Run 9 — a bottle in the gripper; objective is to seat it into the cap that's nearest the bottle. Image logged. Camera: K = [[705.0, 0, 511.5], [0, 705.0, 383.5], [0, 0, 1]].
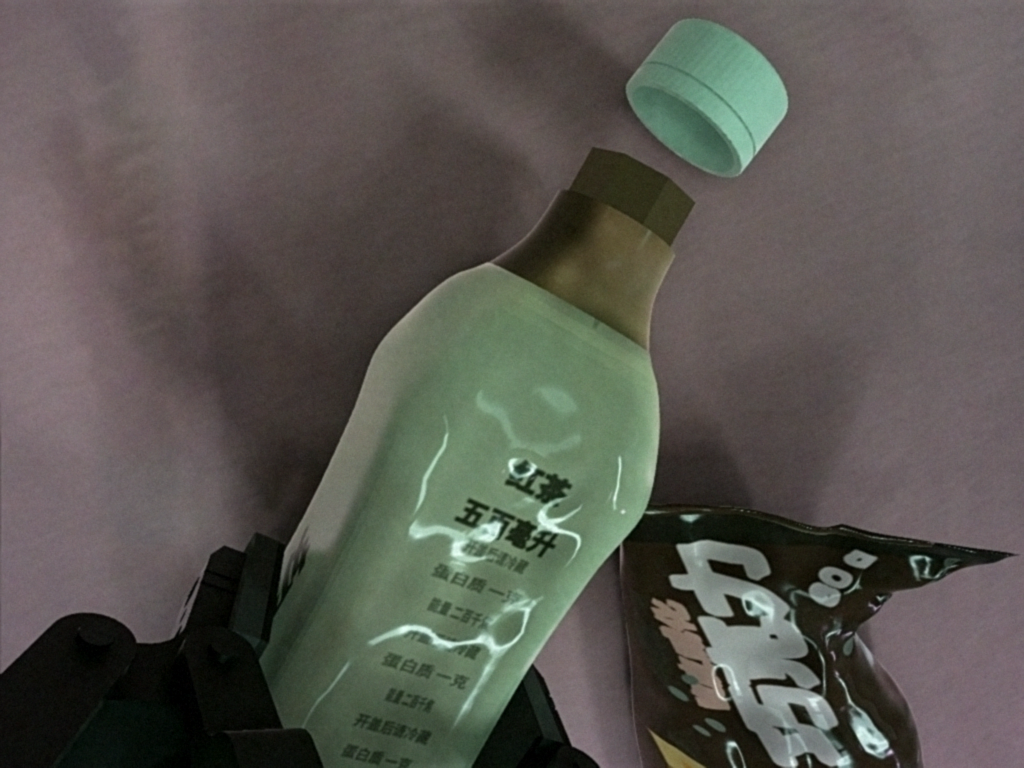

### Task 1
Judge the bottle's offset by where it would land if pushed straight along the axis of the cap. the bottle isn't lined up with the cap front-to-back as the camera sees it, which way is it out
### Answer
forward, toward the camera

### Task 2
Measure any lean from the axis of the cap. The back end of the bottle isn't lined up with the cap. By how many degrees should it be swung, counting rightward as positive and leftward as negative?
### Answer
-9°

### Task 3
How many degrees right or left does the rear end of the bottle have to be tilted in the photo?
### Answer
9° left.

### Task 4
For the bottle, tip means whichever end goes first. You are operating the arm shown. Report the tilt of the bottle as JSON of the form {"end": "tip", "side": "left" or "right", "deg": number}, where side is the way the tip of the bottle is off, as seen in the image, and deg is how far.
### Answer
{"end": "tip", "side": "left", "deg": 9}
